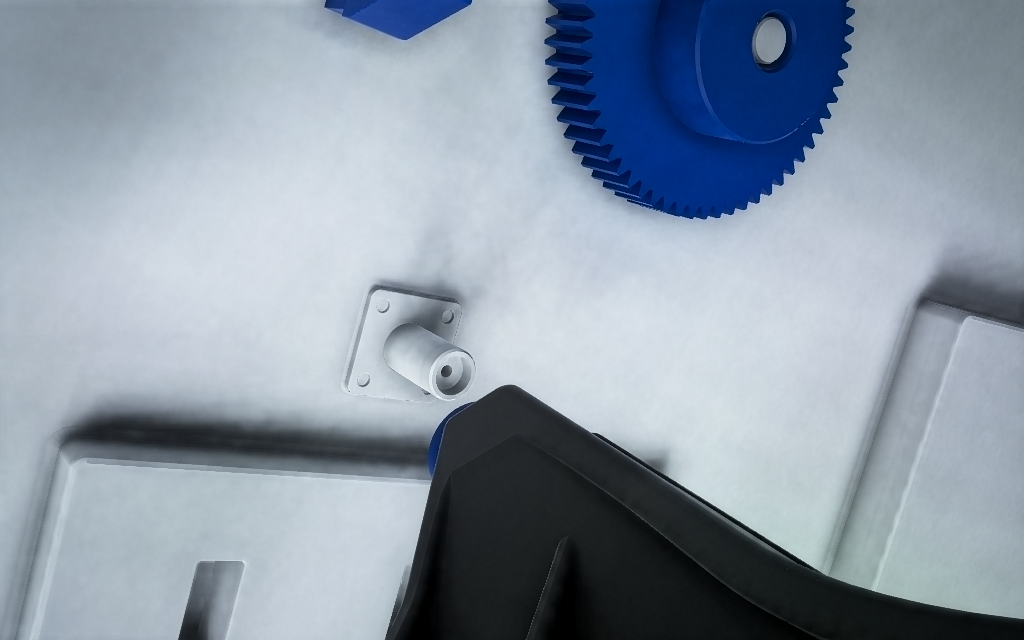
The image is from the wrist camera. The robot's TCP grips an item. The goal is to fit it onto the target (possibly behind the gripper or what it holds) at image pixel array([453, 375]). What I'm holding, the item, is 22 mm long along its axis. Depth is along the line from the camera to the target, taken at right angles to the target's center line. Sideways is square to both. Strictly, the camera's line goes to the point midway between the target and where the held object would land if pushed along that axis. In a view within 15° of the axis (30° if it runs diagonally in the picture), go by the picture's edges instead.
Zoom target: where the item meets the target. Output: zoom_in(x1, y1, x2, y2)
zoom_in(240, 260, 520, 540)
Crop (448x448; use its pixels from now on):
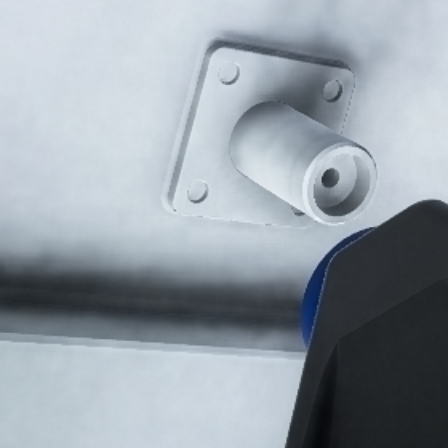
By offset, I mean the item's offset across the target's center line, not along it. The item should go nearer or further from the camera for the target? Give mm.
Further, 4.0 mm.
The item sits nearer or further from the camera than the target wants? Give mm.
Nearer, 4.0 mm.
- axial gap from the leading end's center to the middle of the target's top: 18.3 mm
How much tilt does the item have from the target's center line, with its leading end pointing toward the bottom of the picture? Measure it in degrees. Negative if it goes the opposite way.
2.3
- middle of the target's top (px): (342, 185)
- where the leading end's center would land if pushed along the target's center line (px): (269, 235)
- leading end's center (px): (373, 305)
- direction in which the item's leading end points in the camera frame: [-0.50, -0.18, 0.84]
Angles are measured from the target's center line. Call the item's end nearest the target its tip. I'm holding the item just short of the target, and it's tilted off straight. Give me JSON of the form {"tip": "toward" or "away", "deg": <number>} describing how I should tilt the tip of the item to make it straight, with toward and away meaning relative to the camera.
{"tip": "toward", "deg": 6.0}
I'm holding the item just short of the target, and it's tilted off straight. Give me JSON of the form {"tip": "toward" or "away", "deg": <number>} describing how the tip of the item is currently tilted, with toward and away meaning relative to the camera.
{"tip": "away", "deg": 6.0}
